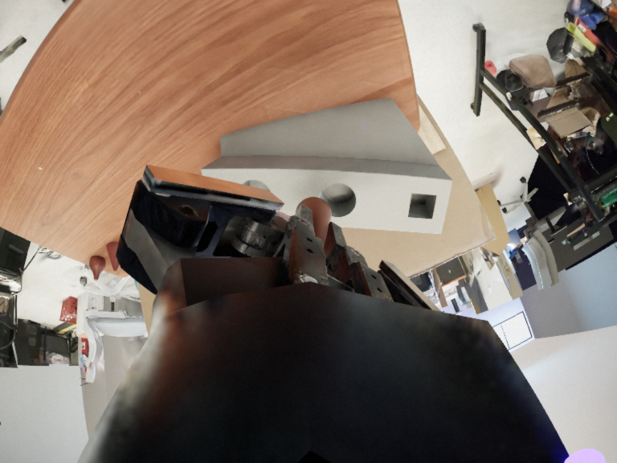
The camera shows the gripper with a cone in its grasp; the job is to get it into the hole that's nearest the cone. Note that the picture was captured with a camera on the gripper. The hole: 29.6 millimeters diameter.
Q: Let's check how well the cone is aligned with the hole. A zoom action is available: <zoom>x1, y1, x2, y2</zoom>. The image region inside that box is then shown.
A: <zoom>250, 170, 370, 290</zoom>
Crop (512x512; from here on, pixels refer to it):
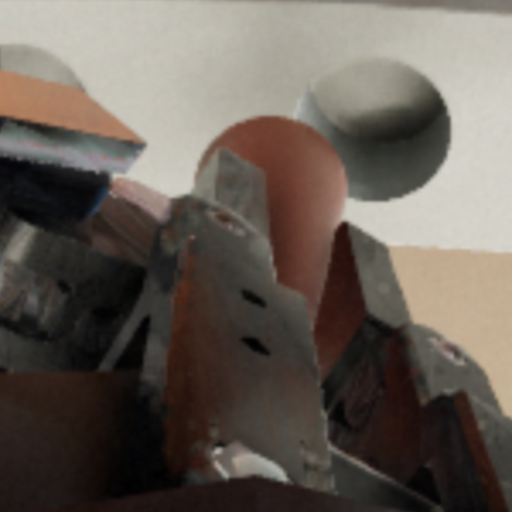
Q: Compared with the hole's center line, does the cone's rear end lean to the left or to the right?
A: Right
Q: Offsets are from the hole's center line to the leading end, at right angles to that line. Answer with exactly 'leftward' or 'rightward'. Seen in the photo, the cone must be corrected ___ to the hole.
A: rightward
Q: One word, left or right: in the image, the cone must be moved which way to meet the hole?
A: right
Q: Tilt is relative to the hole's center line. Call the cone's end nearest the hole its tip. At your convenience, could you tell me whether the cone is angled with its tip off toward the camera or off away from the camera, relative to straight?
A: Away
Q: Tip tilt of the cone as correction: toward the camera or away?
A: As correction, the tip should be tilted 13° toward the camera.
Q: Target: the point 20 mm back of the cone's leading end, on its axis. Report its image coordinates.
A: [272, 226]
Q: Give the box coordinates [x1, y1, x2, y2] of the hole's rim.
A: [293, 56, 451, 201]
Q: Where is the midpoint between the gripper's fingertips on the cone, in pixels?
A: [264, 255]
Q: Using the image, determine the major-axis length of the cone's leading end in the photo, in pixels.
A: 154
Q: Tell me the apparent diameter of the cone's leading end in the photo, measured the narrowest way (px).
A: 147
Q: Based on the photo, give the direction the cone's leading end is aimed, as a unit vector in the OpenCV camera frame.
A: [0.00, -0.32, 0.95]
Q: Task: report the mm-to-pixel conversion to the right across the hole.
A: 5.4
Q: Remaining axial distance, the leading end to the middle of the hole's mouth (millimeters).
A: 33.9 mm
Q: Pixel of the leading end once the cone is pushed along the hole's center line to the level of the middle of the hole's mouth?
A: [296, 110]
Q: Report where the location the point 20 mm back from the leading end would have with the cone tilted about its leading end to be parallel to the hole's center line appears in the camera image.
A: [250, 251]
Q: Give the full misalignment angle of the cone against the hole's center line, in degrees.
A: 15
